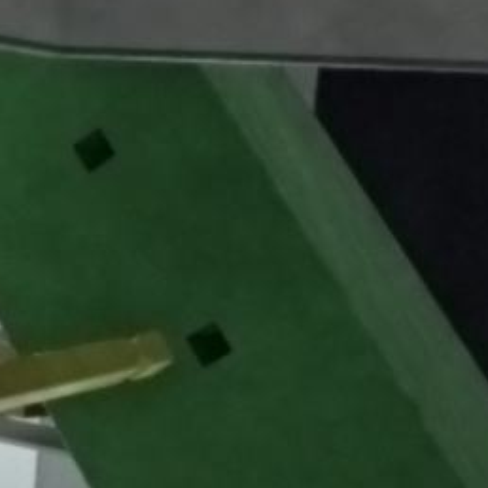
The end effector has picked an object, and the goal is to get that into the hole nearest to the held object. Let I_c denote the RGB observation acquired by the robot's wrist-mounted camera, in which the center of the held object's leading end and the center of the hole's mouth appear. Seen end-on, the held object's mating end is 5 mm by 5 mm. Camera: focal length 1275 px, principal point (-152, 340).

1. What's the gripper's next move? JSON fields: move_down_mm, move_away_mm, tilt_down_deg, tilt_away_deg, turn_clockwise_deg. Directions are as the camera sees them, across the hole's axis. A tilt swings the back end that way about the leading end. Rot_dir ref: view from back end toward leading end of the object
{"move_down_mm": 0.2, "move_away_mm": -0.1, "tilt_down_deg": -1, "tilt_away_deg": -13, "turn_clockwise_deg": 0}
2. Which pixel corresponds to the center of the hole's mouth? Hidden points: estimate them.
(208, 344)
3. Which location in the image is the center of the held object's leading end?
(155, 353)
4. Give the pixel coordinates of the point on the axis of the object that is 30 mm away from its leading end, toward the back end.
(22, 381)
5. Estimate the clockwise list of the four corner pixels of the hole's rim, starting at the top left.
(185, 338), (214, 320), (233, 351), (203, 368)
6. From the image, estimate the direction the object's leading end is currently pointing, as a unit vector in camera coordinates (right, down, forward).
[0.74, -0.12, 0.67]
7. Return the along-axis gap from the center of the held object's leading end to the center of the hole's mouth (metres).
0.0223 m
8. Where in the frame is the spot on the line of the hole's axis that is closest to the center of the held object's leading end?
(156, 354)
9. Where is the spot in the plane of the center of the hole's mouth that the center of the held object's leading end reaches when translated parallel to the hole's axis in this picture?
(207, 343)
